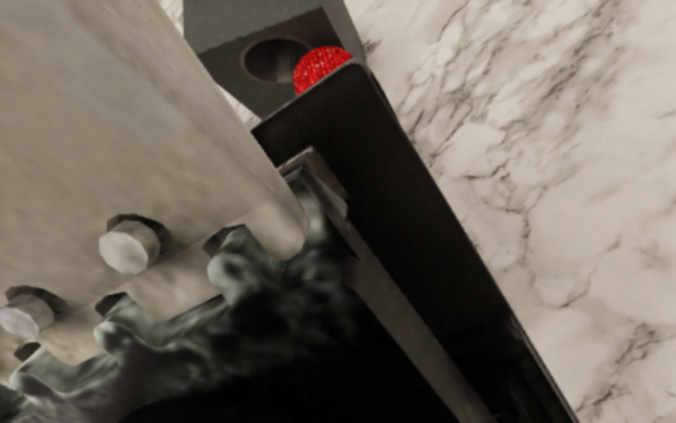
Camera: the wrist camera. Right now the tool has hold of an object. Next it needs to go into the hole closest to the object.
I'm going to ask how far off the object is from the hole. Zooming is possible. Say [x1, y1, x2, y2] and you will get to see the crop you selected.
[190, 0, 480, 290]
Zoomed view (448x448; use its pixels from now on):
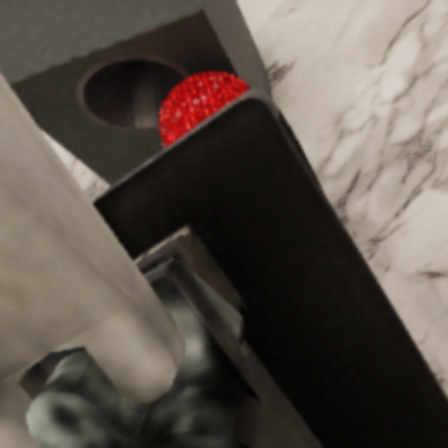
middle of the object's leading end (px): (207, 113)
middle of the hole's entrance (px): (137, 96)
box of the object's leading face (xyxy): [159, 70, 254, 151]
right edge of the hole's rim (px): (190, 91)
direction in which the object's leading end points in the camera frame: [-0.20, -0.83, 0.51]
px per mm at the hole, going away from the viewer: 1.6
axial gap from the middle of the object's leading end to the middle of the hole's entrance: 0.0119 m
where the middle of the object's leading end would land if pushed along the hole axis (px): (204, 87)
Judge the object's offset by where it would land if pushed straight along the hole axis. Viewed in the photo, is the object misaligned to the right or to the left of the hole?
Right
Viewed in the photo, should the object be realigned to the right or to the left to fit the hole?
Left
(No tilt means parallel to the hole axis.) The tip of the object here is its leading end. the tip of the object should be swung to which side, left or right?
right
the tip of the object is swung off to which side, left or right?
left
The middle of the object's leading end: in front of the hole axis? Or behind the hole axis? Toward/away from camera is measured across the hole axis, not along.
in front
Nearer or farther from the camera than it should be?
nearer
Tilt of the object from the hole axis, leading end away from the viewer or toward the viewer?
away
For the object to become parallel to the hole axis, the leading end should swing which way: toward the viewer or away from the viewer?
toward
